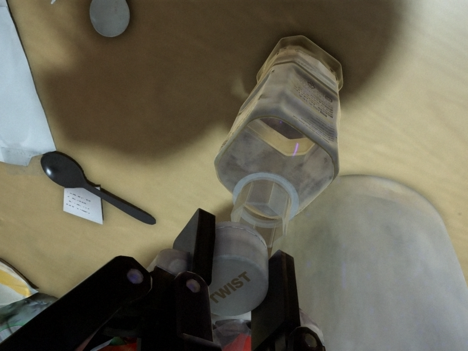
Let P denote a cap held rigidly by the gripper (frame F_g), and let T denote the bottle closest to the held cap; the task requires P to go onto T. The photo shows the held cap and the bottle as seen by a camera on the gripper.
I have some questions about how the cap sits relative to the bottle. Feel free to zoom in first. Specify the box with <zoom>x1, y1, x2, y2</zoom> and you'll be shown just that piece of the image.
<zoom>150, 160, 330, 340</zoom>
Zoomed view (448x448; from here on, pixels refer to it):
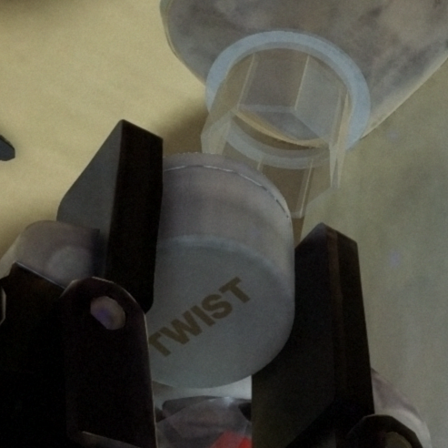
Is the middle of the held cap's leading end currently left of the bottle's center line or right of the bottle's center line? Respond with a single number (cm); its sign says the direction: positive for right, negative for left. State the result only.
-0.86
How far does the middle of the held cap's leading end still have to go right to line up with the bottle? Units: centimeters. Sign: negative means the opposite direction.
0.86
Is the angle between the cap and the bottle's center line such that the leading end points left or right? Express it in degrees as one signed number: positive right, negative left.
-12
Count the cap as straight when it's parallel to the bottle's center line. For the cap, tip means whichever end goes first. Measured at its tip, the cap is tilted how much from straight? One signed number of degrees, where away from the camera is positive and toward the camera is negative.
+6°
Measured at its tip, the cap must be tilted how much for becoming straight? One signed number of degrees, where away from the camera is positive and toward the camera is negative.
-6°
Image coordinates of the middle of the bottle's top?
[269, 162]
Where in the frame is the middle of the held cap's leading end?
[196, 232]
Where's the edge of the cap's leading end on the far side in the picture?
[176, 306]
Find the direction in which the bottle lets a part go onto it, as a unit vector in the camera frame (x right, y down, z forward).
[0.21, -0.50, 0.84]
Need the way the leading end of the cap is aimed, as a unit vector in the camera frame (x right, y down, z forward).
[-0.02, -0.46, 0.89]
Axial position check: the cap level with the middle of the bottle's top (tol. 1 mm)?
No
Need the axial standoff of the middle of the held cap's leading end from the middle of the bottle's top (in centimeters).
2.26 cm
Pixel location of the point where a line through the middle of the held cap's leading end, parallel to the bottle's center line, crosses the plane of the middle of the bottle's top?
[222, 153]
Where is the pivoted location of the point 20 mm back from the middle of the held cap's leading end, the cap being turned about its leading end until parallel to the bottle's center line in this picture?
[167, 317]
